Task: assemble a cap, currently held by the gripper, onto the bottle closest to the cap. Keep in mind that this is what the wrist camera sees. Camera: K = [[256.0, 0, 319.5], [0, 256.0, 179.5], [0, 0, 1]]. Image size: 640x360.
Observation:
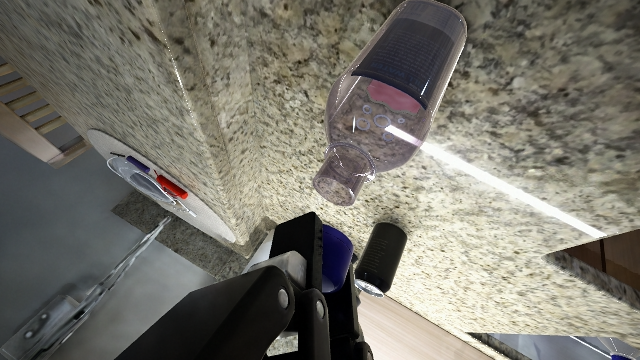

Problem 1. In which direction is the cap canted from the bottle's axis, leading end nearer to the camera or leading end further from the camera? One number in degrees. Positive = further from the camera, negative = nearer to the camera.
11.9
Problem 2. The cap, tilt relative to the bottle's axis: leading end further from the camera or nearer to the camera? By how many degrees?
further, 11.9°
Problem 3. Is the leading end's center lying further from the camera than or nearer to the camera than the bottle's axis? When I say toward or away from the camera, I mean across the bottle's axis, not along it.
further
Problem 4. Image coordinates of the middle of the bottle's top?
(333, 191)
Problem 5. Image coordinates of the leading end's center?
(323, 241)
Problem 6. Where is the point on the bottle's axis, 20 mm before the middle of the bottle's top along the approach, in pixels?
(315, 221)
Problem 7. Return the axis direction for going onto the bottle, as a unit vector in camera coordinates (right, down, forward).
[0.47, -0.73, 0.50]
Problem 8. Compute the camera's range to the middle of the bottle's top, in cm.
13.7 cm
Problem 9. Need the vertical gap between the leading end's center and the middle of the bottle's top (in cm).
2.54 cm
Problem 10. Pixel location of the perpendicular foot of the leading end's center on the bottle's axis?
(309, 230)
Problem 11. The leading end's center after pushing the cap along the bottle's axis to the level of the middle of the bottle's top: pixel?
(345, 201)
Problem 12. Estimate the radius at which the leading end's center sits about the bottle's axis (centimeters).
0.91 cm
